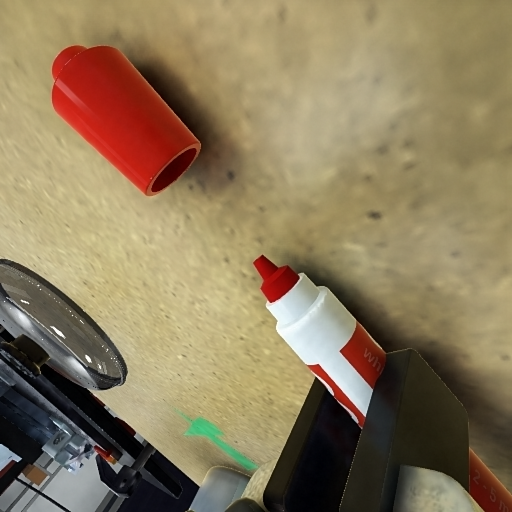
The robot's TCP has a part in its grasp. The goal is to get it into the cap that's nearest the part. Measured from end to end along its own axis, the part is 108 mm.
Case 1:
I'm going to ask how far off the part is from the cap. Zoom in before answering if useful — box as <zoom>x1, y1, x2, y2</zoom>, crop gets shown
<zoom>90, 80, 380, 370</zoom>
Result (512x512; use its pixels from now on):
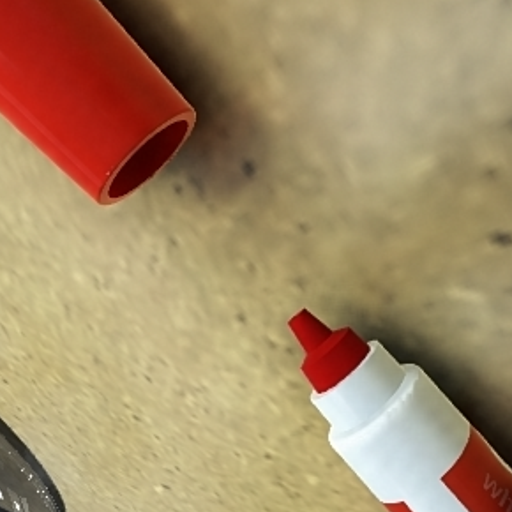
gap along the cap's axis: 27.2 mm
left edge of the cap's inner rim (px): (110, 198)
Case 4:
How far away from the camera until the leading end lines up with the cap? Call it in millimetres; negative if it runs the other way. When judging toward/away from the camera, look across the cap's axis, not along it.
-3.0
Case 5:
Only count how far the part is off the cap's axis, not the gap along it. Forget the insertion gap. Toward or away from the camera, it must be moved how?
Toward the camera
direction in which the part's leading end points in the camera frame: [-0.66, -0.75, -0.05]
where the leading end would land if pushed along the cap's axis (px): (151, 166)
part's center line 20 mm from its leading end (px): (390, 422)
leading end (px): (295, 315)
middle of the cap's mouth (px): (149, 160)
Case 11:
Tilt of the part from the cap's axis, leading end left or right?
right
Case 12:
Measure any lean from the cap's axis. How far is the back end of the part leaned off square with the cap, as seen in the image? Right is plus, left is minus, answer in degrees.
-3°
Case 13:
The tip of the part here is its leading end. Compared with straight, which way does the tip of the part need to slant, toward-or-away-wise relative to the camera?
Toward the camera
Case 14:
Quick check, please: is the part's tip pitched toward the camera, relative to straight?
No
